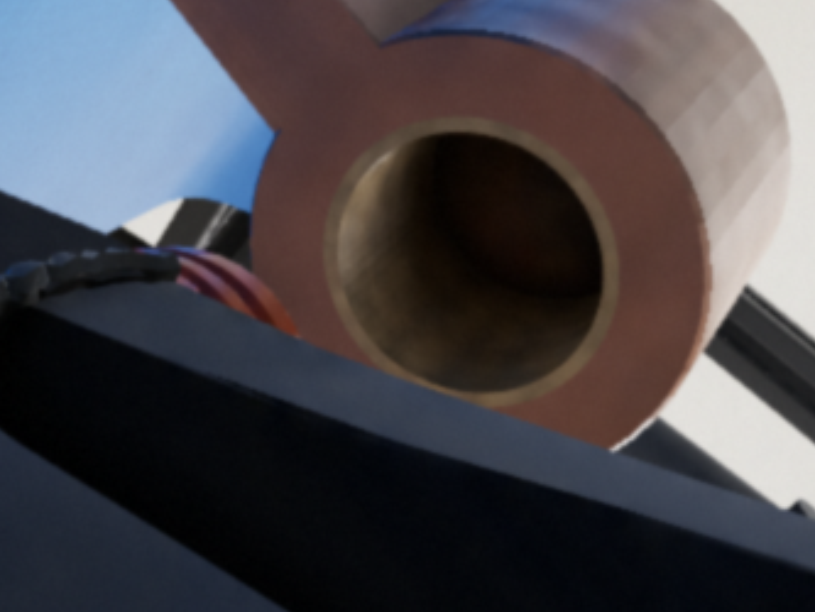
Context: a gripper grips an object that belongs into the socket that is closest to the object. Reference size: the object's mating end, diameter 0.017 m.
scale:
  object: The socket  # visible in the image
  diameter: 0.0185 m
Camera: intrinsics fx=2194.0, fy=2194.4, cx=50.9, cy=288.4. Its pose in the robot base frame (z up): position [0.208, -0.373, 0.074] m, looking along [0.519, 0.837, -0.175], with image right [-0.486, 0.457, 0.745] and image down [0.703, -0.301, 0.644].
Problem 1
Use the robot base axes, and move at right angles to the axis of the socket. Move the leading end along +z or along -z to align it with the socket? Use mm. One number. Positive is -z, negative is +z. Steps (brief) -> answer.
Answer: Move right ≈ 6.4 mm, along [-0.55, 0.00, 0.84]
Move toward the bottom of the picture ≈ 1.4 mm, along [0.84, 0.00, 0.55]
z: 6.4 × 0.84 + 1.4 × 0.55 = 6.1 mm
=> -6.1
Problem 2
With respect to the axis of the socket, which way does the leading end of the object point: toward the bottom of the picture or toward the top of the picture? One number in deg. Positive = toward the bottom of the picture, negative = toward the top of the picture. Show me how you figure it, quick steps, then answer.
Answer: Leading end at (184, 395)
10 mm back along its center line: (94, 413)
If it were straight, that would be at (106, 460)
The difference has a component of 41.7 px toward the top of the picture
At about 17.48 px/mm, that's 41.7 / 17.48 = 2.4 mm
Its tail end leans asin(2.4 / 10) = 14° that way, so its leading end points toward the bottom of the picture
=> 14
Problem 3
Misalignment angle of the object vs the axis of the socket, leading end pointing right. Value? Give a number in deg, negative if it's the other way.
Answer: 5
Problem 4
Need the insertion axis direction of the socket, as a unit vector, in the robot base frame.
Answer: [0.00, 1.00, 0.00]
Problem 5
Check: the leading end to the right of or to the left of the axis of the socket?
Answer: left
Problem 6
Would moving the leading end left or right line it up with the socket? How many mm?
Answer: right, 6.4 mm
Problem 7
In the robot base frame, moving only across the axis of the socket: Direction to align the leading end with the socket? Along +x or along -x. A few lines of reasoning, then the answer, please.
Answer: Move right ≈ 6.4 mm, along [-0.55, 0.00, 0.84]
Move toward the bottom of the picture ≈ 1.4 mm, along [0.84, 0.00, 0.55]
x: 6.4 × -0.55 + 1.4 × 0.84 = -2.3 mm
=> -x
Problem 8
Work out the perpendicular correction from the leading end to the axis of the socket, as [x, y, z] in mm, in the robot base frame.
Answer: [-2.3, 0.0, 6.1]
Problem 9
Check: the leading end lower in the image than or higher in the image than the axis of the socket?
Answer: higher
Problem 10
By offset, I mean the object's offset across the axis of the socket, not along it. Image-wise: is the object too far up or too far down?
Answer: Too far up
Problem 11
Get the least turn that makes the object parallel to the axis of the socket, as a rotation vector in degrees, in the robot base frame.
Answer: [-12, 0, 9]
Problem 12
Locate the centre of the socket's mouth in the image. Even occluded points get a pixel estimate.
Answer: (466, 264)
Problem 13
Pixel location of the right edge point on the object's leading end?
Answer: (320, 424)
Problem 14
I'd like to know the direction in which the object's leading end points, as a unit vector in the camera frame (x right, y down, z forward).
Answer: [0.52, -0.05, 0.85]
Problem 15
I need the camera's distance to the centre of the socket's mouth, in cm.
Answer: 15.2 cm
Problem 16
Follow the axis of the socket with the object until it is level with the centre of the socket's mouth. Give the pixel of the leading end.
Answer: (378, 232)
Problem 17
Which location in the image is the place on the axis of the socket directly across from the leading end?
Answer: (288, 438)
